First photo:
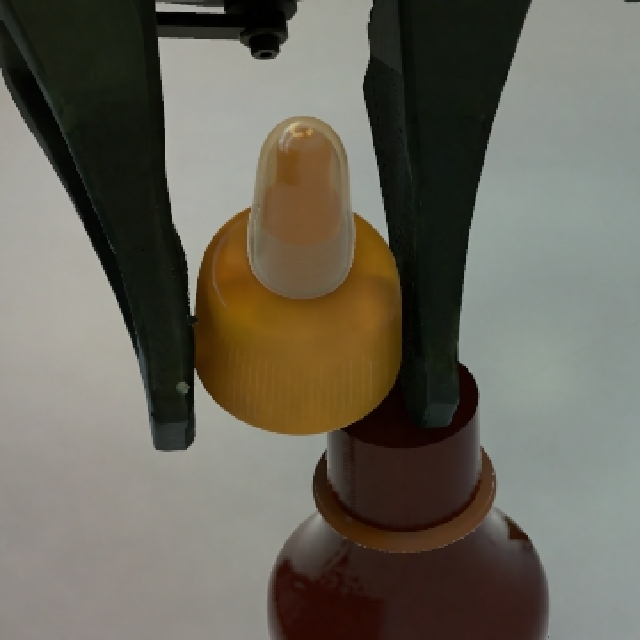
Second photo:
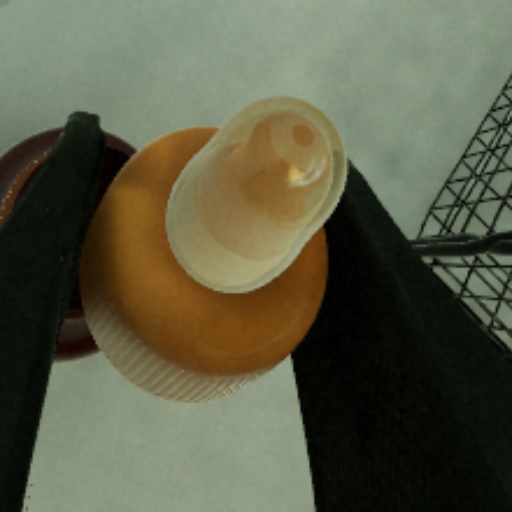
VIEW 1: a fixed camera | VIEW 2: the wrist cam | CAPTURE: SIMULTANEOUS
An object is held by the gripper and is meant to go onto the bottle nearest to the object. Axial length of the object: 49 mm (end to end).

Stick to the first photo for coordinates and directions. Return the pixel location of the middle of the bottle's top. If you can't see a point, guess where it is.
[402, 395]
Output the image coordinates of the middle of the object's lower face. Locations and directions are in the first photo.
[297, 349]
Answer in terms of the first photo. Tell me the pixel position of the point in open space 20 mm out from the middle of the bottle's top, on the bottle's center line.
[401, 298]
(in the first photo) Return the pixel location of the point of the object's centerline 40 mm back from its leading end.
[307, 185]
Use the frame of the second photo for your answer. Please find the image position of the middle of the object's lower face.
[187, 268]
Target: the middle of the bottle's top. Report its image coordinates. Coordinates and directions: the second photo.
[87, 221]
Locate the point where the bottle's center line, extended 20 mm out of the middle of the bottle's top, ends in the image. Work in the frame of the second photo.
[98, 209]
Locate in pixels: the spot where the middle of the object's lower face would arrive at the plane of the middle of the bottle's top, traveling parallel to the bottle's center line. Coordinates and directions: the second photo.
[177, 268]
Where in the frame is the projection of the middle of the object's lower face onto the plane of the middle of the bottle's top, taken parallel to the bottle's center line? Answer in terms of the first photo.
[299, 385]
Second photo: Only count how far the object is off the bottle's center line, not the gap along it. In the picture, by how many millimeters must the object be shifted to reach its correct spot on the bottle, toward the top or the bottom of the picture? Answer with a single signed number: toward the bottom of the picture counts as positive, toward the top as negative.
-6.7 mm
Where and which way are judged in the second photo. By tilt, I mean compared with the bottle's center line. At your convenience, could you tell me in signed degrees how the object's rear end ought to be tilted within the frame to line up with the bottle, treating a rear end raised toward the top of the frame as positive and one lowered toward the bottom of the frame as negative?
-14.1°
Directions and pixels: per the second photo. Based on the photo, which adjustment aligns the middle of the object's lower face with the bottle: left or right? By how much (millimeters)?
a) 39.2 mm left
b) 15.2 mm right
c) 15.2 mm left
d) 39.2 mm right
c
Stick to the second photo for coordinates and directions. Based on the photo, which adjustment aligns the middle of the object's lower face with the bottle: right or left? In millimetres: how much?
left, 15.2 mm
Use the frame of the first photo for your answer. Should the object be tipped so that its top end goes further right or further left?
left
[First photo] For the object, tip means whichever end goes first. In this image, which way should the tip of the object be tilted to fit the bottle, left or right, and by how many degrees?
Right, 4.3 degrees
